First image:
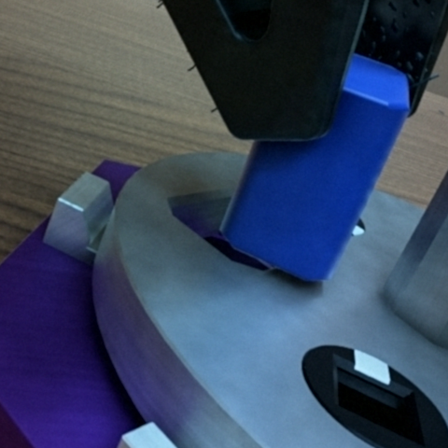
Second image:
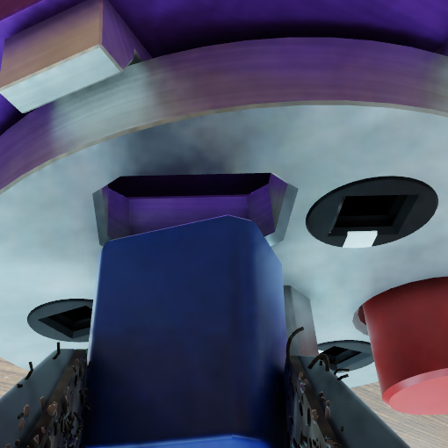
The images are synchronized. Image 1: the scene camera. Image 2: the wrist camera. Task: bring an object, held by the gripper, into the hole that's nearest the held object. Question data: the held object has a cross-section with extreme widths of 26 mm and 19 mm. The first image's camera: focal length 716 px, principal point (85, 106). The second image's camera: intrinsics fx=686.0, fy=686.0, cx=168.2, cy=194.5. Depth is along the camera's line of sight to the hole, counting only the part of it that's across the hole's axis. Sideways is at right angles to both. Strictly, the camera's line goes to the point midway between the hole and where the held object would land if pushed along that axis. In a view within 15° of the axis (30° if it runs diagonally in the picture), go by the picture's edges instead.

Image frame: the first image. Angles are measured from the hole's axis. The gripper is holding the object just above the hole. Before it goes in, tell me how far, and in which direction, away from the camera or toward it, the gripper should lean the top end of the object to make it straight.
3 degrees, away from the camera
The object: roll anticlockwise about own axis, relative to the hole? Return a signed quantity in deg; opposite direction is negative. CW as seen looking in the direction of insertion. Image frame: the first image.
25
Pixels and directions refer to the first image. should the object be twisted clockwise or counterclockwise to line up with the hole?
clockwise
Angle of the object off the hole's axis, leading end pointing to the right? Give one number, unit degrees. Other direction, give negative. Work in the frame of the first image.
2
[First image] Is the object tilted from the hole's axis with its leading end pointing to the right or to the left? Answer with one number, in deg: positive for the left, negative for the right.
-2
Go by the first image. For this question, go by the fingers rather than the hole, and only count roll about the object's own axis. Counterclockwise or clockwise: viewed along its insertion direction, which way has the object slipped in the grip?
It has slipped counterclockwise in the grip.
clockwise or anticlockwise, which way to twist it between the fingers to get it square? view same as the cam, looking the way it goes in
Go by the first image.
clockwise
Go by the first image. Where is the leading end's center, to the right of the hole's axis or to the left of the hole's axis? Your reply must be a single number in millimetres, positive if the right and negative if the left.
5.9
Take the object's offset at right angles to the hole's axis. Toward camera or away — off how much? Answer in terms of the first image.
3.1 mm toward the camera.
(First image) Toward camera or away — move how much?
3.1 mm away from the camera.
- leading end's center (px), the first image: (280, 233)
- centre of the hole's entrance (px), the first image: (247, 224)
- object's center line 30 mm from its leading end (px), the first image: (346, 79)
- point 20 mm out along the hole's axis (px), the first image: (291, 128)
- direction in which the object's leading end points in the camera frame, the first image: [-0.25, 0.90, 0.37]
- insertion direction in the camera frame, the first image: [-0.31, 0.89, 0.33]
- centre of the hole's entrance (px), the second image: (193, 218)
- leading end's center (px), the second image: (190, 254)
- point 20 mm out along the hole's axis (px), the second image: (201, 341)
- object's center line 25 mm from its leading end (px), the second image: (186, 411)
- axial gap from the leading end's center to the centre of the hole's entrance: 2.5 mm
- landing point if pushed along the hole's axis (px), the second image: (189, 240)
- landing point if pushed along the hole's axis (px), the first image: (275, 245)
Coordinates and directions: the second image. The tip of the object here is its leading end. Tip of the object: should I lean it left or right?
Left.
